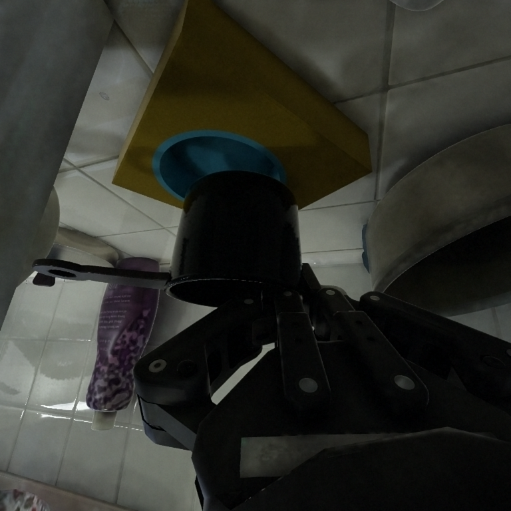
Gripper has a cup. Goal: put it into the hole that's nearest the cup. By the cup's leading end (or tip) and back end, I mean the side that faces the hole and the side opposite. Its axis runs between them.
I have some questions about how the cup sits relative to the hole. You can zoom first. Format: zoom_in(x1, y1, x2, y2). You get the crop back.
zoom_in(90, 80, 370, 360)
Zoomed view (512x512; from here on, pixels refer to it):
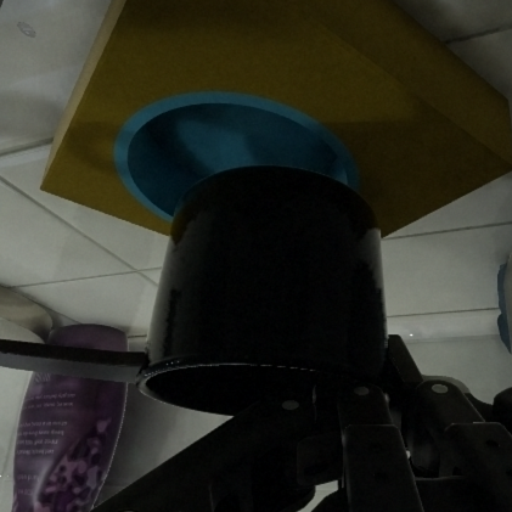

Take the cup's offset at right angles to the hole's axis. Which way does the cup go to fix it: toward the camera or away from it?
Toward the camera, 2.7 mm.
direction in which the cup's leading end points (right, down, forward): [0.04, -0.93, 0.36]
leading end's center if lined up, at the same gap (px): (235, 216)
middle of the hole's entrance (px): (239, 184)

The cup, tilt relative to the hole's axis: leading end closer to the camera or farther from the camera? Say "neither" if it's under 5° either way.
neither
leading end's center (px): (278, 225)
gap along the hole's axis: 12.9 mm
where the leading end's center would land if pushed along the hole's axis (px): (280, 193)
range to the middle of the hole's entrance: 18.4 cm

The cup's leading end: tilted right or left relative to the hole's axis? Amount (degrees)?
left, 0.3°
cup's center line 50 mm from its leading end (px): (268, 362)
